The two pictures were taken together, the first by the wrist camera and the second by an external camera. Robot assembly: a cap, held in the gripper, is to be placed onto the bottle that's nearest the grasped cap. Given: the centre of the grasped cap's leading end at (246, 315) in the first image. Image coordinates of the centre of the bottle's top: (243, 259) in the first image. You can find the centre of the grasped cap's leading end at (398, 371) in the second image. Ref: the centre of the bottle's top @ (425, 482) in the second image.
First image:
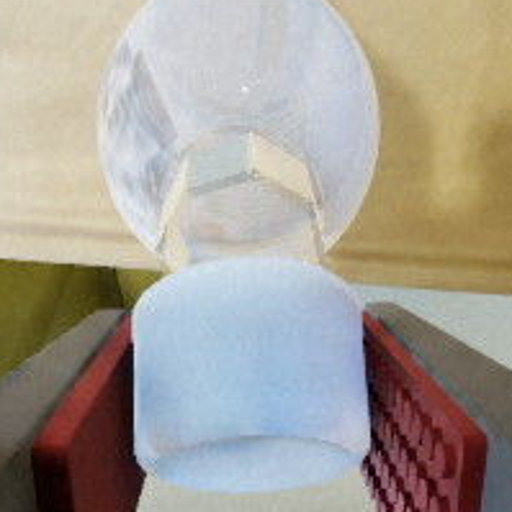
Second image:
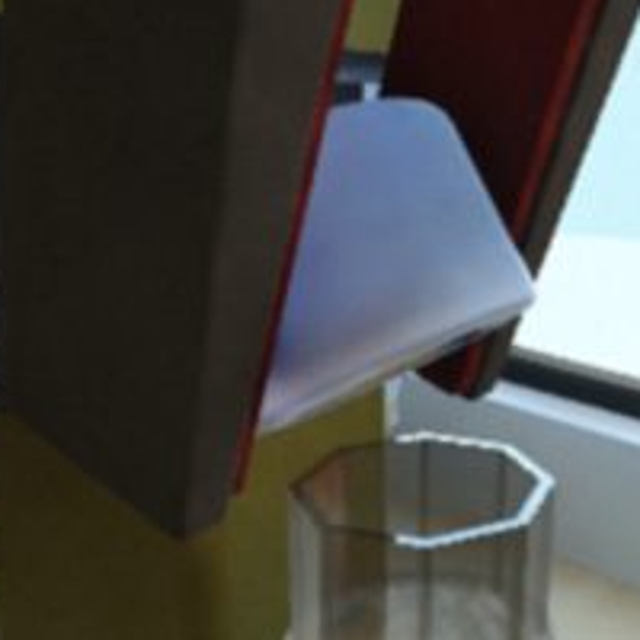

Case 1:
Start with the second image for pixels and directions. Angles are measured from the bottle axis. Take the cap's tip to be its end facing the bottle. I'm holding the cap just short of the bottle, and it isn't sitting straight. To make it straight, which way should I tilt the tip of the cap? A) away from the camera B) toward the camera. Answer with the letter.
A
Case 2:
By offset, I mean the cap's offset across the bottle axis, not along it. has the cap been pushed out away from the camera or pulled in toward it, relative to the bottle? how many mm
pushed out away from the camera, 1.8 mm
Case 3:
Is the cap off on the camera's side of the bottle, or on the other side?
the other side
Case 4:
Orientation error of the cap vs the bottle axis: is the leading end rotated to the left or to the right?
Right
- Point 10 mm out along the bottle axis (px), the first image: (243, 289)
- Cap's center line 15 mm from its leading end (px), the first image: (251, 414)
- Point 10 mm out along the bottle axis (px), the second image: (427, 389)
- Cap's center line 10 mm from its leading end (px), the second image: (354, 280)
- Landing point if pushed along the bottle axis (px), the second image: (397, 475)
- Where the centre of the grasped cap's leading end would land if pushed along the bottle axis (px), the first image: (245, 280)
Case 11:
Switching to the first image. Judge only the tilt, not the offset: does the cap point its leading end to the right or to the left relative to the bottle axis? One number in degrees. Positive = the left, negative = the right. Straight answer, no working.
1
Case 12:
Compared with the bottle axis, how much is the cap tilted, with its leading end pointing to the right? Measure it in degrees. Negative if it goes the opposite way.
-1
